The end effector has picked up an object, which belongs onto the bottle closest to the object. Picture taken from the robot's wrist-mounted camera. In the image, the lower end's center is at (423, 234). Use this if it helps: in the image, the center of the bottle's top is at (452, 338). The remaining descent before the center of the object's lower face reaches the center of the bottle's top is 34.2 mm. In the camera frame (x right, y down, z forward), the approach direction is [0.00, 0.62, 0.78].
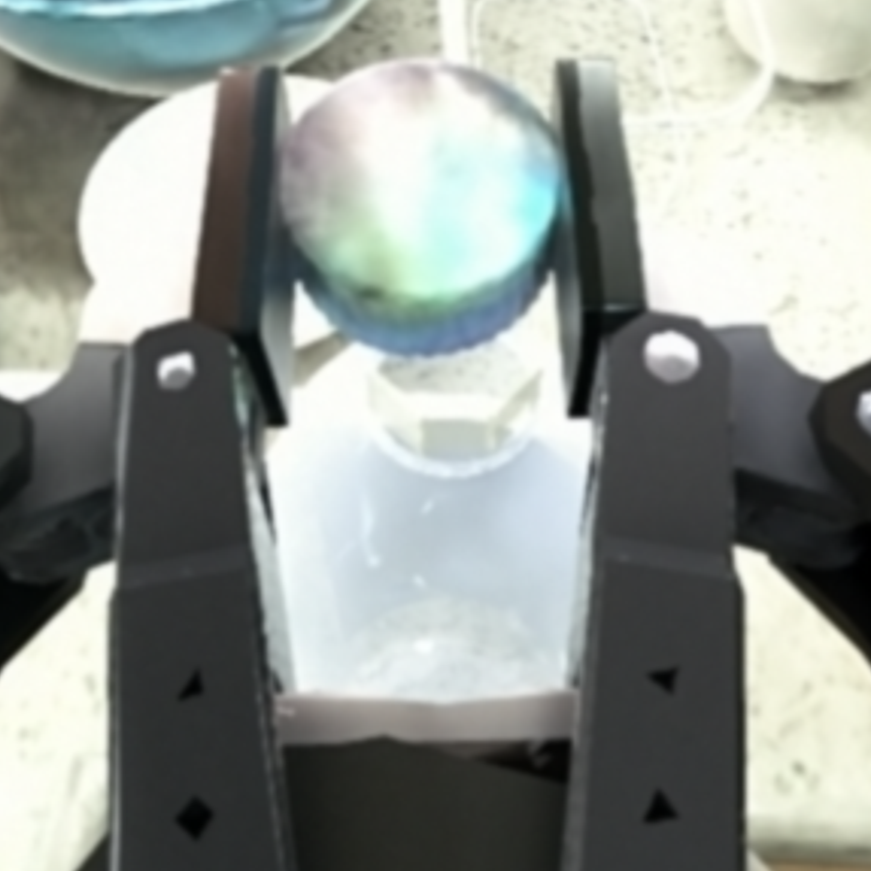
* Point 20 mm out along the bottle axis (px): (453, 260)

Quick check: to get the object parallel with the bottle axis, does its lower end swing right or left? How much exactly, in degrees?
Right, 0.2°

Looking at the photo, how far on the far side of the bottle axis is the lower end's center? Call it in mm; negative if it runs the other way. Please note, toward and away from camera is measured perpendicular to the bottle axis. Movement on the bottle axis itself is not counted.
-6.2

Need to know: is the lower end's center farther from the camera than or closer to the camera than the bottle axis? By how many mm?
Closer, 6.2 mm
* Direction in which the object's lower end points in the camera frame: [-0.01, 0.50, 0.87]
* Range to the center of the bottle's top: 17.9 cm

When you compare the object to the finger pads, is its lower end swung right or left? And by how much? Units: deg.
Left, 0.6°

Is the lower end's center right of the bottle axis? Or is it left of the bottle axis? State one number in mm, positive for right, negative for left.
-4.0

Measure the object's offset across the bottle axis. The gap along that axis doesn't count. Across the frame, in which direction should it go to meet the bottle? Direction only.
right
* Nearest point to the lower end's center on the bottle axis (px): (454, 195)
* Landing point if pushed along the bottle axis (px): (426, 374)

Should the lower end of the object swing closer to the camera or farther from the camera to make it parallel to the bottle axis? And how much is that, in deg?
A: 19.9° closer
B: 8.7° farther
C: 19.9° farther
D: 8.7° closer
D

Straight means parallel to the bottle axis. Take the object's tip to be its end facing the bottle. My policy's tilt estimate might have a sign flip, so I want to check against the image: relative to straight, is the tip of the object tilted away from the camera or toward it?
The tip is tilted away from the camera.
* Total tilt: 8.7°
